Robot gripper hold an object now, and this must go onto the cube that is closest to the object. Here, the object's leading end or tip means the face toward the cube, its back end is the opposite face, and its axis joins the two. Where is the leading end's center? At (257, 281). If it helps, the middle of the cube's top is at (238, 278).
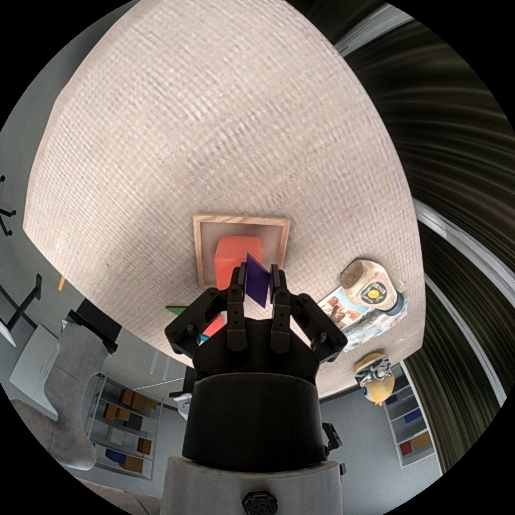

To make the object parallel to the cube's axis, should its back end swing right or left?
Right

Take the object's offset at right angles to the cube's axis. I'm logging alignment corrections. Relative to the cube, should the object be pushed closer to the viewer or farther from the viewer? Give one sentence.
It should be pushed farther from the viewer.

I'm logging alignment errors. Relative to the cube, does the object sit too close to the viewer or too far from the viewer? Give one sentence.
It sits too close to the viewer.

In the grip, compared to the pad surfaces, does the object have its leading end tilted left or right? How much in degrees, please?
Hard to tell from this view: probably between 33° left and 11° right. I'd look again from closer, or from another side.
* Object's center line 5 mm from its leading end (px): (256, 284)
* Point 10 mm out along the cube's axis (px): (238, 283)
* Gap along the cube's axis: 10.8 mm
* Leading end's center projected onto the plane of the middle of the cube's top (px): (256, 275)
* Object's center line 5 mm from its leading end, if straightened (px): (257, 284)
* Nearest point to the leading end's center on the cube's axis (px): (237, 284)
